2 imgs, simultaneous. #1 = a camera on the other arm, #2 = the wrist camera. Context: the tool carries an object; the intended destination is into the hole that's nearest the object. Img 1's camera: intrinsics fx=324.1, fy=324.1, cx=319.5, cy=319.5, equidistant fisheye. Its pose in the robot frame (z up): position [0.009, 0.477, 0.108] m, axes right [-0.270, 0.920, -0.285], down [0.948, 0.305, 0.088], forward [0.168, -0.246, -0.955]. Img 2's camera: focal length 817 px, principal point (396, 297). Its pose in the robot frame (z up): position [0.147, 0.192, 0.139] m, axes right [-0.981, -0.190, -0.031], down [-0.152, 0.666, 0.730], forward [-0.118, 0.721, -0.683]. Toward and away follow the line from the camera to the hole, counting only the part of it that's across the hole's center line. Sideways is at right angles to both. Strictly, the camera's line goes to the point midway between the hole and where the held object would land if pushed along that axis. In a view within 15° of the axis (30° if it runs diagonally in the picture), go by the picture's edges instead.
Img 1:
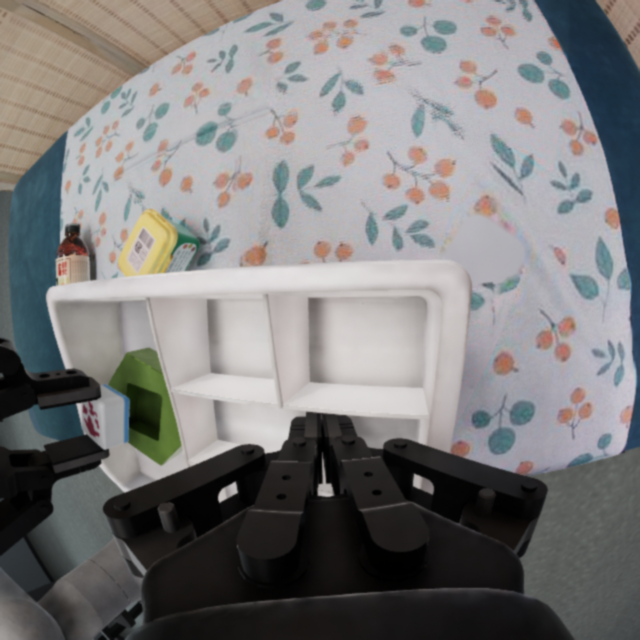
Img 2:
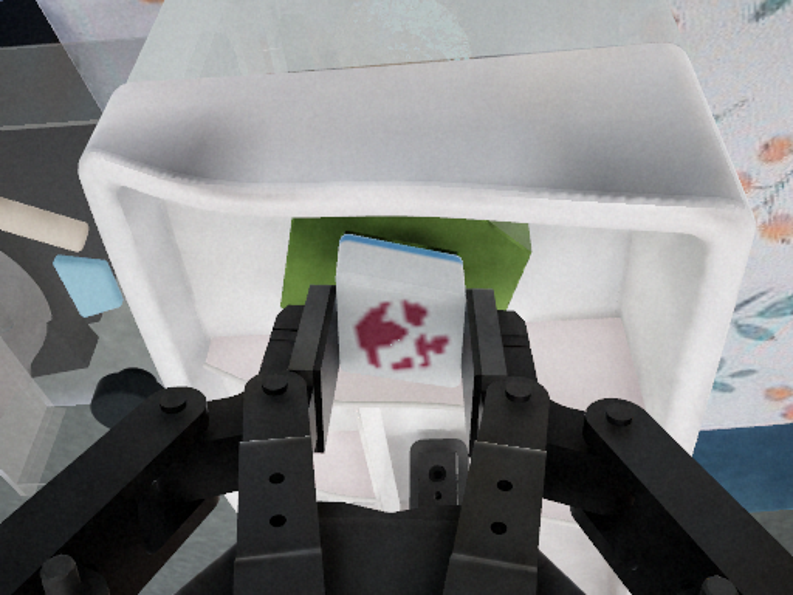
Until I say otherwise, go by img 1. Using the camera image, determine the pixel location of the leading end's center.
(117, 412)
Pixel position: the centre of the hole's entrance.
(141, 411)
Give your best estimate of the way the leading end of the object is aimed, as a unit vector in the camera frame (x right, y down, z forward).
[0.43, -0.04, 0.90]
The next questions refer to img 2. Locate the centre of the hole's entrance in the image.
(400, 282)
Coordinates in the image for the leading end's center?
(401, 289)
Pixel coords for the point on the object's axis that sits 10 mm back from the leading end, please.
(401, 313)
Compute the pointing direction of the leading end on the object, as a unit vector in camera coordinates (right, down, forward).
[0.00, -0.62, 0.79]
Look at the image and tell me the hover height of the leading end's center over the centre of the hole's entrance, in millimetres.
12.0
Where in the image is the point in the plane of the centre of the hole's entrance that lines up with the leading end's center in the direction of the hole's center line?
(402, 256)
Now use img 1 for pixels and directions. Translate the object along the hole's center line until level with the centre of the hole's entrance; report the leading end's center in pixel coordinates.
(131, 406)
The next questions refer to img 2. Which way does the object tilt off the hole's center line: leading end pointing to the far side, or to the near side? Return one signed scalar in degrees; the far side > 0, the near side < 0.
+9
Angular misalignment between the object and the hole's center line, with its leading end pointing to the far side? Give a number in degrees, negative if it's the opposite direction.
+9
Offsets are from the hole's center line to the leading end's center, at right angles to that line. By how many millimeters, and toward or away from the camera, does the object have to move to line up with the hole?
10.0 mm away from the camera.
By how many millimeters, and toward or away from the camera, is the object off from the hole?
10.0 mm toward the camera.
